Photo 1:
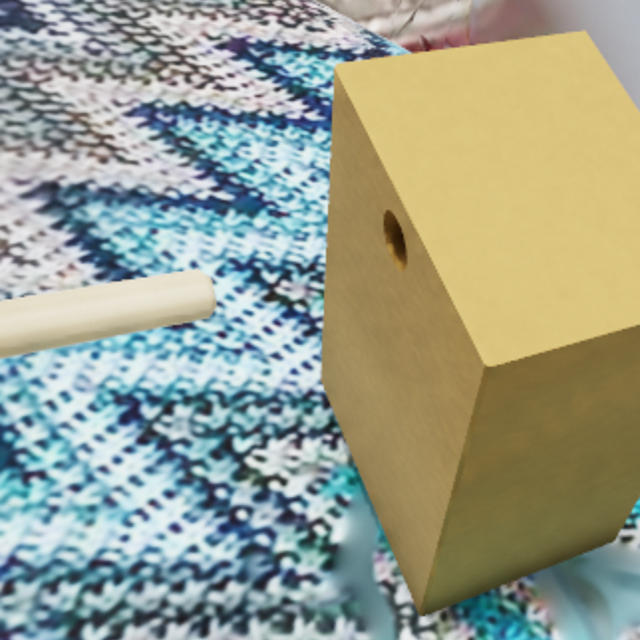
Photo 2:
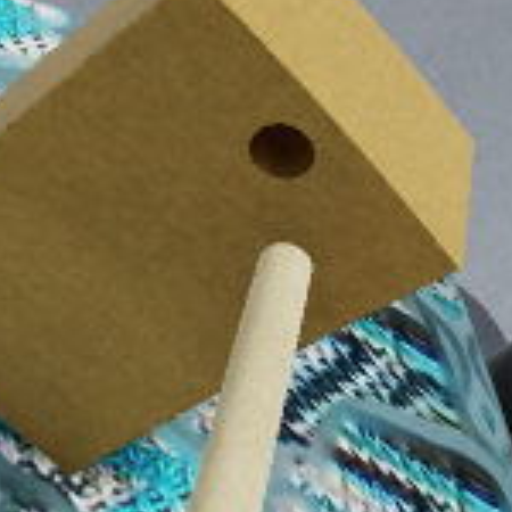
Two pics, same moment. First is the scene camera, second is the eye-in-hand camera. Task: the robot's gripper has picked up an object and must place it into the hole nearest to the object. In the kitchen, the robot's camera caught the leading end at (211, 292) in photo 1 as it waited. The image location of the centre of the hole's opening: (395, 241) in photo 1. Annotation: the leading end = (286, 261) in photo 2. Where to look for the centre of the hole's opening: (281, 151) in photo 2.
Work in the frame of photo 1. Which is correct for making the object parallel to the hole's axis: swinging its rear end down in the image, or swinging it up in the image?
down
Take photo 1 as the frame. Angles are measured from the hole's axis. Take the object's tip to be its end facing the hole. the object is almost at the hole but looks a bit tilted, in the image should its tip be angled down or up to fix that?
its tip should be angled up.
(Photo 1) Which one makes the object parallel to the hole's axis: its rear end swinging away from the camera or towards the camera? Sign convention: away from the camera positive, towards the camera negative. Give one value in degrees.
+2
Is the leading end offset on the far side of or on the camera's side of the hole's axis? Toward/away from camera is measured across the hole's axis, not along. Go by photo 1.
camera's side
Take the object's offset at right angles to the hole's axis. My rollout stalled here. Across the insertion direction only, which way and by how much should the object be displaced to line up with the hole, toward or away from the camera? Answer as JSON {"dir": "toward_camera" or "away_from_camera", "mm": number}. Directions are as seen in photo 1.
{"dir": "away_from_camera", "mm": 4.3}
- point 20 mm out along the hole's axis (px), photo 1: (241, 274)
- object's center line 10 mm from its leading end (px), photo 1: (121, 308)
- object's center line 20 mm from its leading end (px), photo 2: (261, 361)
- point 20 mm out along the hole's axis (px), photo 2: (254, 229)
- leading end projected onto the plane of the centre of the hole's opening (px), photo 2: (316, 161)
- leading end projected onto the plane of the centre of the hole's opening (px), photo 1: (406, 248)
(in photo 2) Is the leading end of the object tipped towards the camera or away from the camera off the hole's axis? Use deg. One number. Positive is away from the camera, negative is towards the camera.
+3
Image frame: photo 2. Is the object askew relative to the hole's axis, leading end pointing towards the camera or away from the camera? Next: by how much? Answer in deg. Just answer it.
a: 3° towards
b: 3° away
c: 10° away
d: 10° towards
b
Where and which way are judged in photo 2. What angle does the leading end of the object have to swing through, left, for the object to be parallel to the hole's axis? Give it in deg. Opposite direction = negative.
-1
